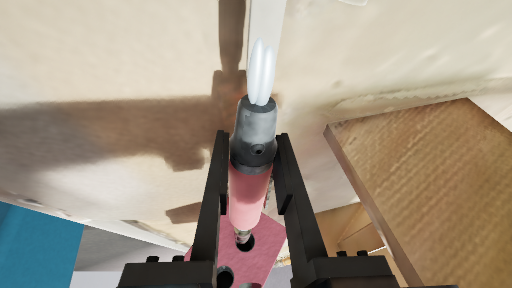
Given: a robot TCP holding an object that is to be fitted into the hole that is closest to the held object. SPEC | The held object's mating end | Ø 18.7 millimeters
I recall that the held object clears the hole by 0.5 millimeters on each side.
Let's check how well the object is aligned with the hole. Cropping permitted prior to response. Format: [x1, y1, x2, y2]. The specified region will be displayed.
[190, 180, 290, 280]
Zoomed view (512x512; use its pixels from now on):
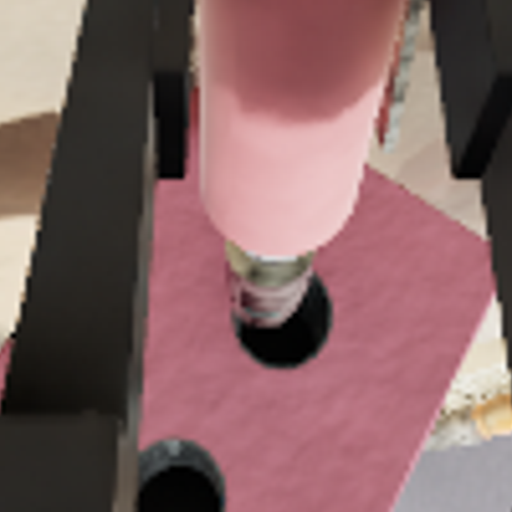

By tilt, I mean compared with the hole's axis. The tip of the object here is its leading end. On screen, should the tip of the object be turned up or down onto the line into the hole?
up

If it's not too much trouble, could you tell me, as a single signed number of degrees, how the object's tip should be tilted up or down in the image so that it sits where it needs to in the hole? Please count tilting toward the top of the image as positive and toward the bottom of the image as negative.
+7°

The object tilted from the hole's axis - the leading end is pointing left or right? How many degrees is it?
0°

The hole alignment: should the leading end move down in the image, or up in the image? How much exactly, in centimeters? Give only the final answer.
Down, 0.24 cm

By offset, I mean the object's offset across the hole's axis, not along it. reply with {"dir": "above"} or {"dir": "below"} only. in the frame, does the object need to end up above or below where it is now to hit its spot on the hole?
{"dir": "below"}

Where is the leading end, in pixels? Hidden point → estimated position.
(265, 290)

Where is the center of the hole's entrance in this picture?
(282, 314)

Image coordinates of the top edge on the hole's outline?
(284, 264)

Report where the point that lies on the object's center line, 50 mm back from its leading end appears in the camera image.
(279, 177)

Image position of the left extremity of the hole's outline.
(235, 313)

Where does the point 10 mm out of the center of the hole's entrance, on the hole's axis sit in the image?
(285, 302)

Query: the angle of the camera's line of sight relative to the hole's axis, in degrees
12°

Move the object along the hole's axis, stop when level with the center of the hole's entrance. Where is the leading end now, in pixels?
(263, 301)
